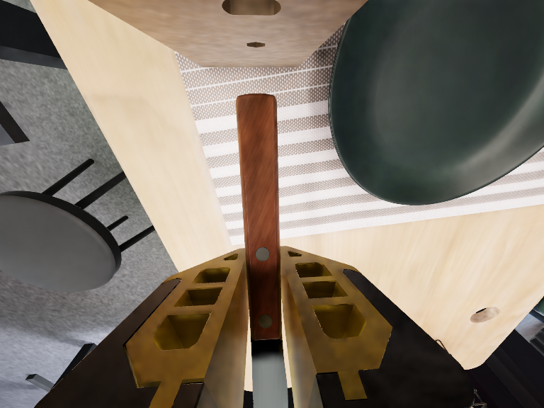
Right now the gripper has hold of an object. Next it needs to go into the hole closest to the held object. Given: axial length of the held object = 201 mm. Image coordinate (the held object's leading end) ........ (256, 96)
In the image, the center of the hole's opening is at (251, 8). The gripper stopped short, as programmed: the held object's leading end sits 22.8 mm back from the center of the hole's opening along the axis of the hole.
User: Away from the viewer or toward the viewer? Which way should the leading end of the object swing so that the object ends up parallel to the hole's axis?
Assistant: Toward
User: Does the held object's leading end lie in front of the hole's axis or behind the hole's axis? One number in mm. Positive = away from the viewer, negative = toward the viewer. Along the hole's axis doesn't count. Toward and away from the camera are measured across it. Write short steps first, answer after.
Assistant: Leading end at (256, 96), hole at (251, 8)
Gap along the axis ≈ 22.8 mm
Pushed straight in, it lands at (253, 19)
Its miss has a component of 11.1 px away from the viewer
Scale that way ≈ 1.28 px/mm
Offset = 11.1 / 1.28 = 8.7 mm
=> 8.7
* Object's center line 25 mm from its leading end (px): (258, 158)
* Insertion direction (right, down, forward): [0.00, -0.88, -0.48]
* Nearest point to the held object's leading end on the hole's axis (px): (255, 95)
